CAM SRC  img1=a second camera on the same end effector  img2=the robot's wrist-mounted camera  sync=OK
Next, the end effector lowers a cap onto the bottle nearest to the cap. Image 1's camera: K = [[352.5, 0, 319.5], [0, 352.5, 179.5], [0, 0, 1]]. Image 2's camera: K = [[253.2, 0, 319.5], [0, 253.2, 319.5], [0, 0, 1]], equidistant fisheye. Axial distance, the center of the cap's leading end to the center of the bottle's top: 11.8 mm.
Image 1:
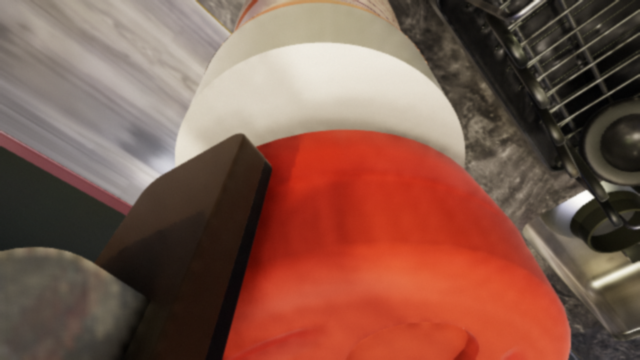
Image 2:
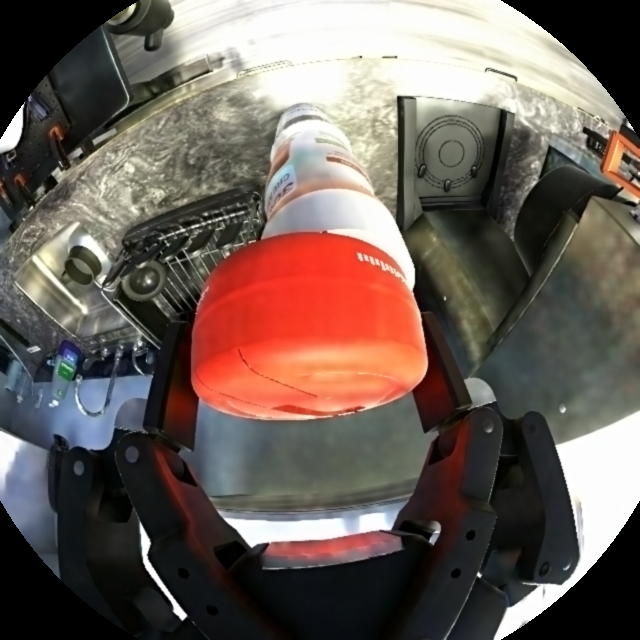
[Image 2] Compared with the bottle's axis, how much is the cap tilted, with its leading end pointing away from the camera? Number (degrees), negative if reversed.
-5
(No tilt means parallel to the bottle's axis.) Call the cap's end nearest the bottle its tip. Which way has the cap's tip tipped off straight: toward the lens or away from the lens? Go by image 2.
Toward the lens, by 5°.
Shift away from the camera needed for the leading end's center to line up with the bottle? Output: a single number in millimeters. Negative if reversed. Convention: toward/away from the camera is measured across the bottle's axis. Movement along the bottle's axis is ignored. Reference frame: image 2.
8.4
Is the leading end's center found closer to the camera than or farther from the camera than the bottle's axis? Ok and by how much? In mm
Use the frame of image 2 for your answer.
8.4 mm closer
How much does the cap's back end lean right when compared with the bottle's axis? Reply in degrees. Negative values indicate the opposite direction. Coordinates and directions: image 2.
-1
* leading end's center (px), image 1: (332, 265)
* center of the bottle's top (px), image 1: (321, 183)
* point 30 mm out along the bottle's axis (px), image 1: (325, 288)
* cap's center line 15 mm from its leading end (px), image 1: (341, 320)
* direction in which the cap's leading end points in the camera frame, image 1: [-0.09, -0.55, 0.83]
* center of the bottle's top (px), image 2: (337, 298)
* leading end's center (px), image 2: (304, 313)
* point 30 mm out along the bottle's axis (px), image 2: (349, 364)
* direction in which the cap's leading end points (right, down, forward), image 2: [-0.10, -0.86, 0.50]
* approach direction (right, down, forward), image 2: [-0.10, -0.81, 0.58]
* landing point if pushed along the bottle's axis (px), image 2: (302, 289)
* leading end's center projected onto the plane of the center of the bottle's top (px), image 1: (330, 230)
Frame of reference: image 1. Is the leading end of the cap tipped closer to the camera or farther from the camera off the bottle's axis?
farther
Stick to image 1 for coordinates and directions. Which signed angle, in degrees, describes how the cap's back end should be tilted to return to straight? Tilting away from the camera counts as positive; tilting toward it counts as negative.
+2°
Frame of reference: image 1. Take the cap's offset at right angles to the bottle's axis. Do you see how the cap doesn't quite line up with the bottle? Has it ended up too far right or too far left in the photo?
It's ended up too far right.
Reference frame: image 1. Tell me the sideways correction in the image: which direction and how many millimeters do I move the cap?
Left, 1.7 mm
